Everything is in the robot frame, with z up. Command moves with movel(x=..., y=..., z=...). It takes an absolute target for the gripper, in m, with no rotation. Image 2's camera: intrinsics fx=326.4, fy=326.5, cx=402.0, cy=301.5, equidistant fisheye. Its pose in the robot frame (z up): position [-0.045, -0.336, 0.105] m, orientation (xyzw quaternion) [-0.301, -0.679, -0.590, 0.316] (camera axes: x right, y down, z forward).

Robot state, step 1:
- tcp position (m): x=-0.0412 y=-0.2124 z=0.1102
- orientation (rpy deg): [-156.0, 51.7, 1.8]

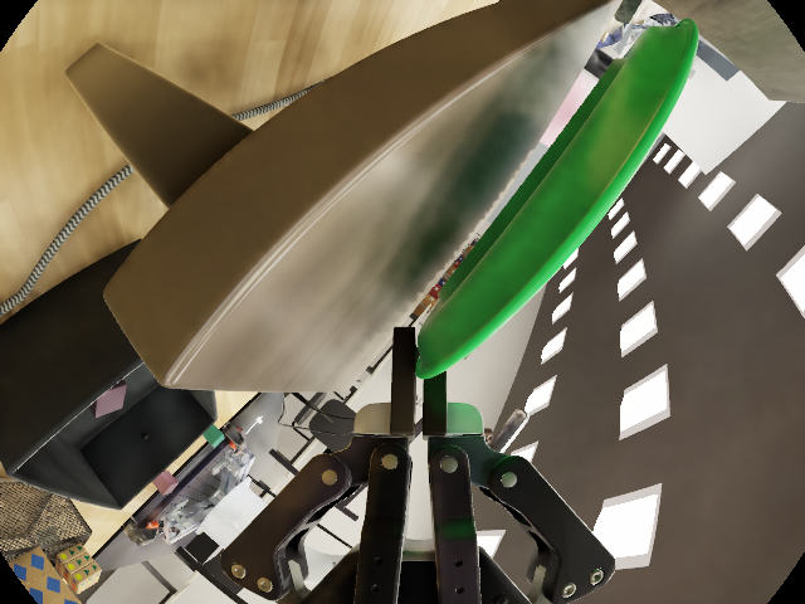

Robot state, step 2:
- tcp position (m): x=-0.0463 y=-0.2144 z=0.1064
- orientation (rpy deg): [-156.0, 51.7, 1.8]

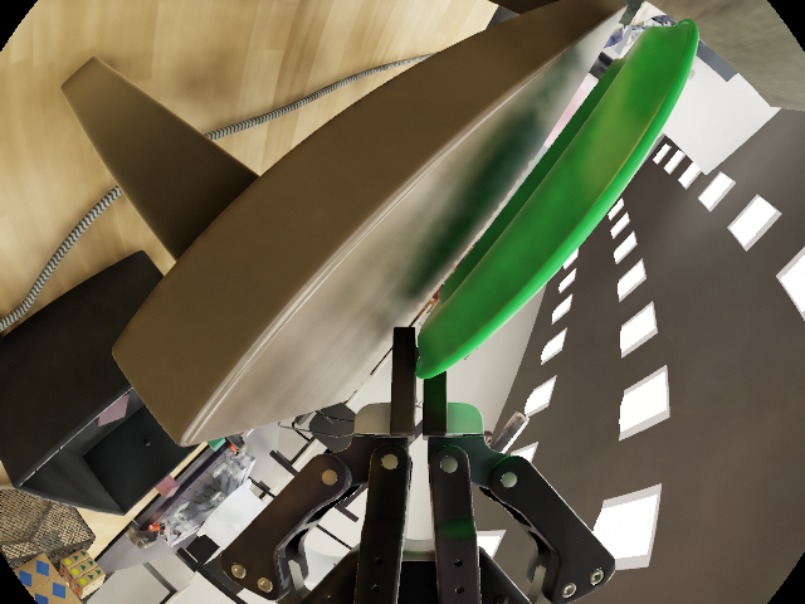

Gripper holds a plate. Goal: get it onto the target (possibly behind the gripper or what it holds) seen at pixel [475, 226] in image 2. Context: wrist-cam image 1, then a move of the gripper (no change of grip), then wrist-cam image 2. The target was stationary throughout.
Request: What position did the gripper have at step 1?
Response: x=-0.0412 y=-0.2124 z=0.1102
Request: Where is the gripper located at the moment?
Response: x=-0.0463 y=-0.2144 z=0.1064
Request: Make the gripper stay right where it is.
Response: movel(x=-0.0463, y=-0.2144, z=0.1064)
